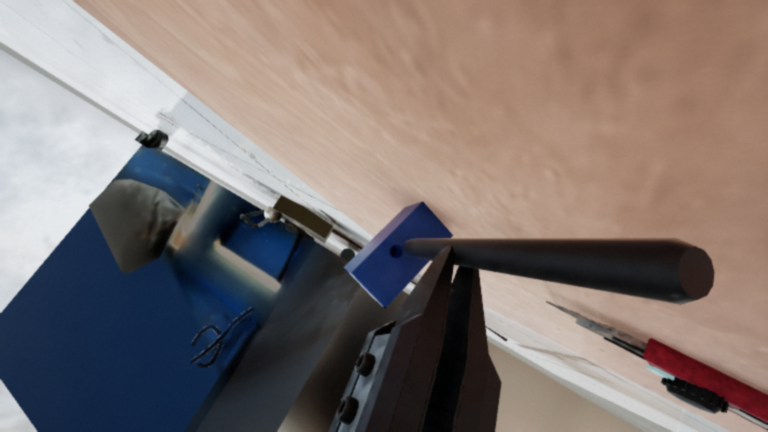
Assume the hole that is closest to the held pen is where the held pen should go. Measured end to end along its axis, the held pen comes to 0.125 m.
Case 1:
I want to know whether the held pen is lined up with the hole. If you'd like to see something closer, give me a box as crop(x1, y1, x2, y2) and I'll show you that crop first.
crop(350, 200, 450, 300)
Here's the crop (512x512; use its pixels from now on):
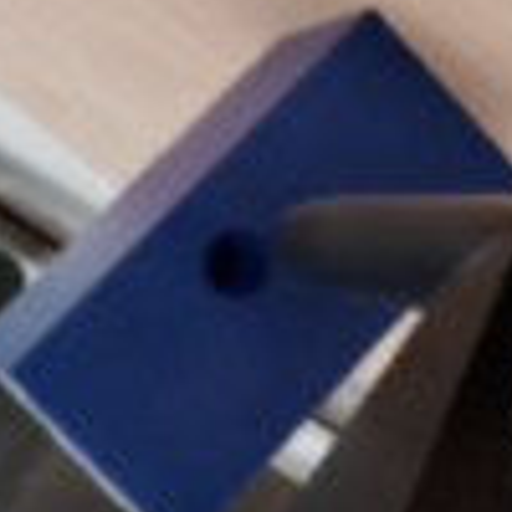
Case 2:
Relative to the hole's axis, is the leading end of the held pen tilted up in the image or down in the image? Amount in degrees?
0°
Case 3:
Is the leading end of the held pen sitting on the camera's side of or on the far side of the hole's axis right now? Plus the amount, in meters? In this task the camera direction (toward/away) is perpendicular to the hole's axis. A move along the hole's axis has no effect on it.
0.0012 m to the far side
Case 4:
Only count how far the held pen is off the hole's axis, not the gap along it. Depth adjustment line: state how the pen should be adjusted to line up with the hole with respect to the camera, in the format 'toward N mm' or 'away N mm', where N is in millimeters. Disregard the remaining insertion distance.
toward 1.2 mm
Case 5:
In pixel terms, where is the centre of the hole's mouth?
[236, 264]
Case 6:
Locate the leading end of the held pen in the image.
[262, 240]
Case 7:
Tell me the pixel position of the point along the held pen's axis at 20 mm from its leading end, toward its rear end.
[329, 246]
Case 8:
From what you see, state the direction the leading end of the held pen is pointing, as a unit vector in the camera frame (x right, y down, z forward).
[-0.26, 0.07, 0.96]
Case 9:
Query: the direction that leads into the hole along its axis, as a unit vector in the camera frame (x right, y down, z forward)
[-0.25, 0.08, 0.96]
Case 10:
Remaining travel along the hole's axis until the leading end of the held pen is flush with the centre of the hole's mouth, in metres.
0.0044 m
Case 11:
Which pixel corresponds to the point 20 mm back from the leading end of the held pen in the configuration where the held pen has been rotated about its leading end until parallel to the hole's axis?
[328, 245]
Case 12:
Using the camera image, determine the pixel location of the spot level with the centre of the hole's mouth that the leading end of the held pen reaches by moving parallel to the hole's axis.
[249, 239]
